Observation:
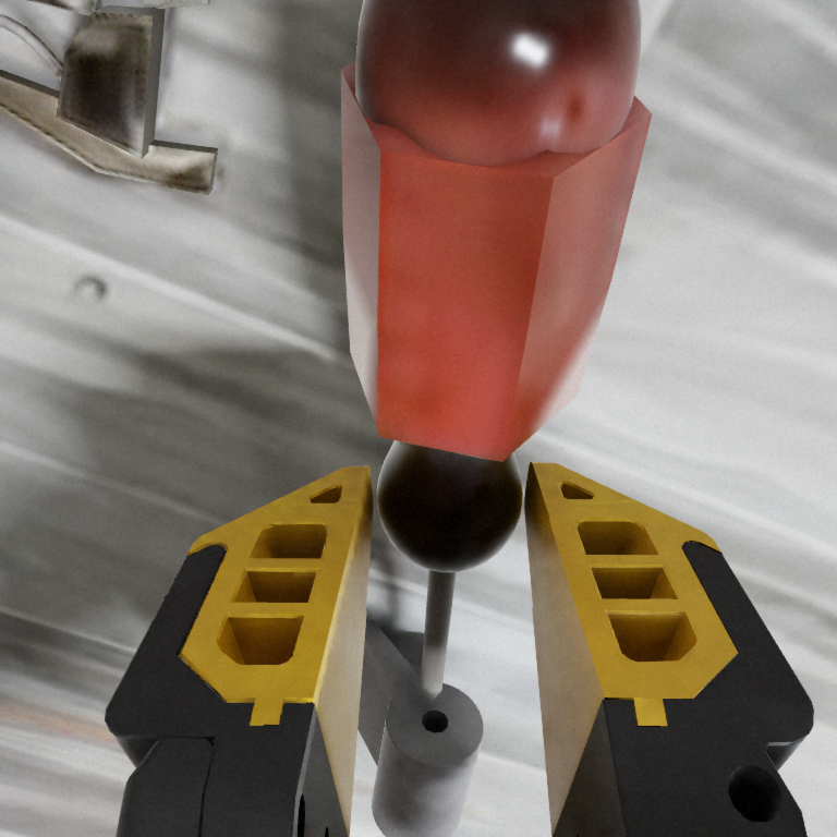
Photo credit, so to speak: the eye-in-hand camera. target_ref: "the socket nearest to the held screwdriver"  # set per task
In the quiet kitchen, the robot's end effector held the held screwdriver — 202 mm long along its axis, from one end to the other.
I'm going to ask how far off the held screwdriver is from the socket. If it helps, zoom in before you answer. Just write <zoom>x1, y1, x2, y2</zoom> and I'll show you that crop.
<zoom>360, 650, 480, 770</zoom>
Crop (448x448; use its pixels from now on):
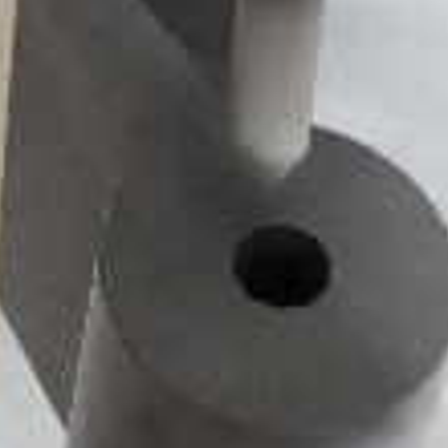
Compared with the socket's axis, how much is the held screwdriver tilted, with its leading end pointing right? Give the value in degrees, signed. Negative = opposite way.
2
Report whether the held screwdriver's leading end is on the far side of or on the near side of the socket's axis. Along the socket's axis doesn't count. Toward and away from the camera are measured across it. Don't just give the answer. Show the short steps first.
Leading end at (264, 168), socket at (282, 266)
Gap along the axis ≈ 2.9 mm
Pushed straight in, it lands at (259, 191)
Its miss has a component of 67.2 px to the far side
Scale that way ≈ 10.83 px/mm
Offset = 67.2 / 10.83 = 6.2 mm
So: Far side
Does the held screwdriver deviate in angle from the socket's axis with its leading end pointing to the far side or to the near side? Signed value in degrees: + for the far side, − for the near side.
16
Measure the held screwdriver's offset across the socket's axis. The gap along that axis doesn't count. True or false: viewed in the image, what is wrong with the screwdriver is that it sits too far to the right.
False
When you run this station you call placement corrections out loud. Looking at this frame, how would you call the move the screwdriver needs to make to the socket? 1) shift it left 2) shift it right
2
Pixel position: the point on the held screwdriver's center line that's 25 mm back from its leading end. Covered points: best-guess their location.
(281, 26)
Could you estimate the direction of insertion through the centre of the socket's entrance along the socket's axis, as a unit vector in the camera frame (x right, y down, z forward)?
[-0.13, 0.82, 0.56]
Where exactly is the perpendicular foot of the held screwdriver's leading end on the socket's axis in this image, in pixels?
(287, 243)
